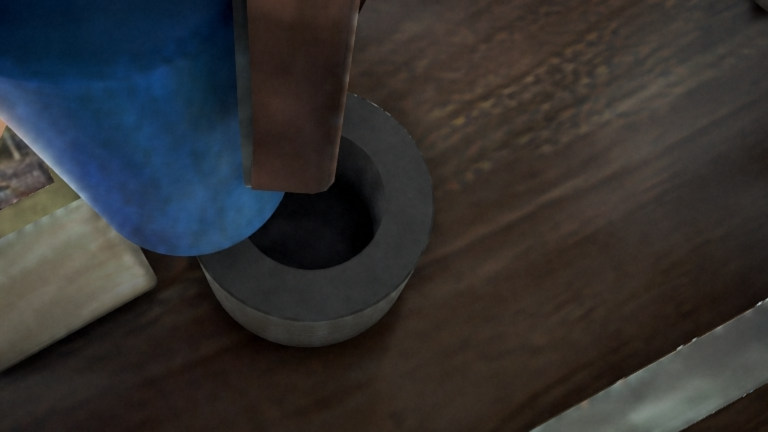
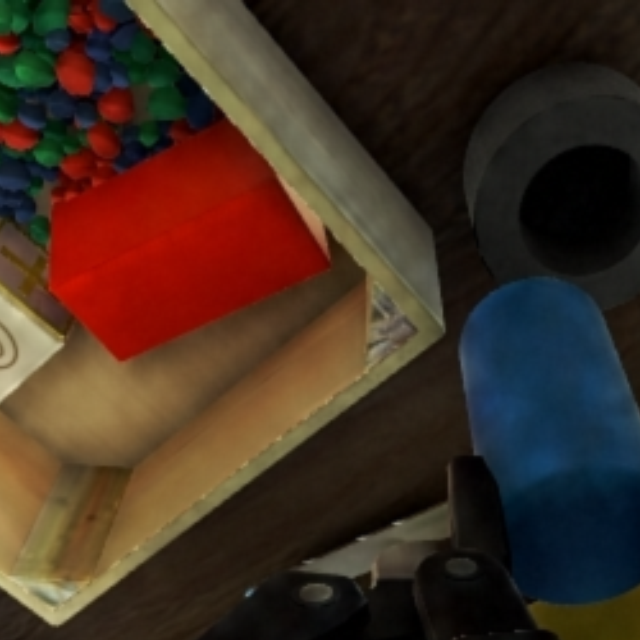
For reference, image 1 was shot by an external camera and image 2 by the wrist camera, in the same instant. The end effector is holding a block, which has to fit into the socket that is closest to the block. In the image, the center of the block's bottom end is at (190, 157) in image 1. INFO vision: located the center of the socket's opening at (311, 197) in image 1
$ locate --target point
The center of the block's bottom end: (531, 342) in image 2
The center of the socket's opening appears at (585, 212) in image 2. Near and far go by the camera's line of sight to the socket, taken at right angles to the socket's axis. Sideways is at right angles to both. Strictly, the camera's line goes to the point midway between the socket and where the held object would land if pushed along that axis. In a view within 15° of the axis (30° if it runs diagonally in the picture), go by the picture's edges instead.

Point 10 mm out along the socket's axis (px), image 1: (312, 179)
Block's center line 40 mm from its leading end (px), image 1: (132, 21)
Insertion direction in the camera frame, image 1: [-0.11, 0.31, 0.94]
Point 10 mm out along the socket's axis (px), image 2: (593, 228)
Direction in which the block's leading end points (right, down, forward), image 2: [0.02, -0.64, 0.77]
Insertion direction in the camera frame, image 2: [0.04, -0.58, 0.81]
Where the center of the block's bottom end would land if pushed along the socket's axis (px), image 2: (508, 263)
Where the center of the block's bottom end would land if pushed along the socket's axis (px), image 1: (218, 239)

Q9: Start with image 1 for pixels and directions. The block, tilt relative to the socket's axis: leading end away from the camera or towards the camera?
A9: Away

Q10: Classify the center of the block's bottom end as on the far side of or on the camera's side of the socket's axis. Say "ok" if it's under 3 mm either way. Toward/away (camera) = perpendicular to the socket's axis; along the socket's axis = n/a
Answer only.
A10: Camera's side

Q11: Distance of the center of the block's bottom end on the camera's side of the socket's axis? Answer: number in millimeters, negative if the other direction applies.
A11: 6.6

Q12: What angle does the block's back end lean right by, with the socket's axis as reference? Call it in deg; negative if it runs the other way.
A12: -1

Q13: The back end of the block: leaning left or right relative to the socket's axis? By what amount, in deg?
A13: Left, 1 deg

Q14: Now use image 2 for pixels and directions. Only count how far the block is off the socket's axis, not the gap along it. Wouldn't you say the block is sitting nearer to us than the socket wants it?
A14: No

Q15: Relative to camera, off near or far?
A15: Far
